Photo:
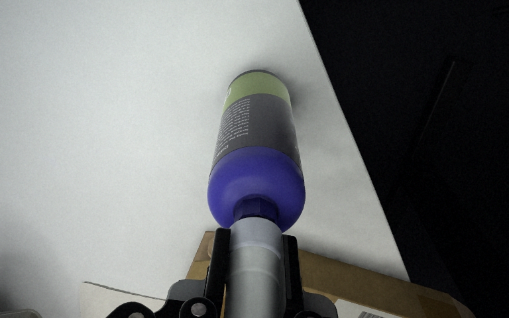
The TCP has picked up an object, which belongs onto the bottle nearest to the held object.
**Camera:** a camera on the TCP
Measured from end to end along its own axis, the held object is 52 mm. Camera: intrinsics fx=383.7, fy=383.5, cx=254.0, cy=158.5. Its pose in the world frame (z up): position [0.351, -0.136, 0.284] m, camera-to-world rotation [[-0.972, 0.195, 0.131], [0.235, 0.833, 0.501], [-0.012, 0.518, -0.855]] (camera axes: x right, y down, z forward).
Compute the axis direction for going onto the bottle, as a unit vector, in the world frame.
[0.00, 0.00, -1.00]

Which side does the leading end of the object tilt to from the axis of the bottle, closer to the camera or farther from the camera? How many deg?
closer, 5°

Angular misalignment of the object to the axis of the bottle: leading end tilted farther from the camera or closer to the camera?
closer

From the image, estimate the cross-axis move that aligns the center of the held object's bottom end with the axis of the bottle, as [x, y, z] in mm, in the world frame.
[-1.1, -2.8, 0.0]

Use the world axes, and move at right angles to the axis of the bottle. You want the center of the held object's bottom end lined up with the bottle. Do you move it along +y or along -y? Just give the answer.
-y

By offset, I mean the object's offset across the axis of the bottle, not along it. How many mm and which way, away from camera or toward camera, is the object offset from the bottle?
3 mm away from the camera.

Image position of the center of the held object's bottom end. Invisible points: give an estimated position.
(254, 236)

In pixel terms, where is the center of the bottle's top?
(255, 229)

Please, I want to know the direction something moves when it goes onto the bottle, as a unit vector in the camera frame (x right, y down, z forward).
[0.01, -0.52, 0.86]

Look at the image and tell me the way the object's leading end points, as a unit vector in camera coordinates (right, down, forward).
[0.04, -0.59, 0.80]

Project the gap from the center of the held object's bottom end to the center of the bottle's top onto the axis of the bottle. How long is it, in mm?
1 mm

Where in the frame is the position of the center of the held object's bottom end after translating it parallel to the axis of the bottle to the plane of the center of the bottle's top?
(254, 234)

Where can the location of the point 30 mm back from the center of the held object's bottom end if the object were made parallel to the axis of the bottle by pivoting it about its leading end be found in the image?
(254, 290)
